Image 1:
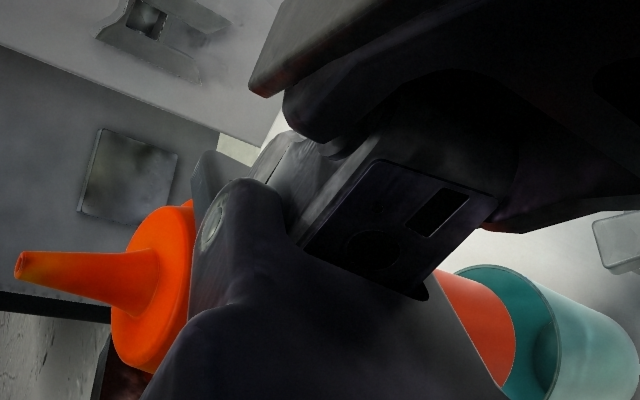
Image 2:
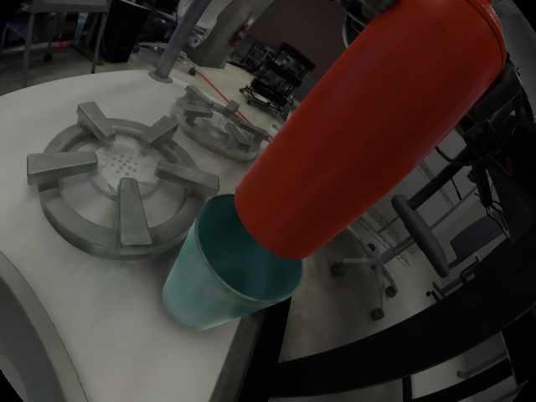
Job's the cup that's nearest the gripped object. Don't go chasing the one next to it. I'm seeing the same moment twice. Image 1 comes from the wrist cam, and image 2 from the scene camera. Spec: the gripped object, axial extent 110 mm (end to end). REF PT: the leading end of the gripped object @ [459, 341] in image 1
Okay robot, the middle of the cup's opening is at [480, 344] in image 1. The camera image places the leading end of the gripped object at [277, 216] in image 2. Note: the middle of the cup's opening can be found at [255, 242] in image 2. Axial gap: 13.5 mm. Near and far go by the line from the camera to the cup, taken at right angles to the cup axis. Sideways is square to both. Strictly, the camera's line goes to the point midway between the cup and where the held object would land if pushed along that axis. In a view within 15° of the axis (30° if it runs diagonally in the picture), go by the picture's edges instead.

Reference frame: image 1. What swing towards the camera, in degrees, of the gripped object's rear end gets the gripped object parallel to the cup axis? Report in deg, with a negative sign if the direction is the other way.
0
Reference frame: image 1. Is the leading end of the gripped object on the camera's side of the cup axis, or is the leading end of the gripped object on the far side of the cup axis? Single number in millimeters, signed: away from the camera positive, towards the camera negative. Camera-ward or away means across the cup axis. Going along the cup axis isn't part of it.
-2
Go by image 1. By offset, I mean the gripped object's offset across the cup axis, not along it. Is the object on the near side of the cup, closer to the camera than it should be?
Yes
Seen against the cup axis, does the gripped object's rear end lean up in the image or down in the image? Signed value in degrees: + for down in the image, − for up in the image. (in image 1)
-1
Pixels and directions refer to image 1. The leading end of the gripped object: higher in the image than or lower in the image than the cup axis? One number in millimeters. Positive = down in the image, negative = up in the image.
0
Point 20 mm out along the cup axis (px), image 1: [438, 337]
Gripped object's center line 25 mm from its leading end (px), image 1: [399, 330]
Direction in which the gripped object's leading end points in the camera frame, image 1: [0.74, 0.27, 0.62]
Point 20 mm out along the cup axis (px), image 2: [290, 208]
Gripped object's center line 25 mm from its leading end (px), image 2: [328, 164]
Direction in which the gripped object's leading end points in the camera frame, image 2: [-0.57, 0.63, 0.52]
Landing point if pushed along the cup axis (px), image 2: [255, 238]
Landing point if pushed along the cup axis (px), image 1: [486, 346]
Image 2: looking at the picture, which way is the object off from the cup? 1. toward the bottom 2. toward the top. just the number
2
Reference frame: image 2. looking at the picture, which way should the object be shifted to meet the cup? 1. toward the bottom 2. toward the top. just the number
1
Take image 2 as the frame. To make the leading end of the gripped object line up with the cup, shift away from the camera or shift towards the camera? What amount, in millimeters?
2 mm towards
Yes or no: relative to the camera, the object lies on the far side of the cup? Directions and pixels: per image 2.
Yes
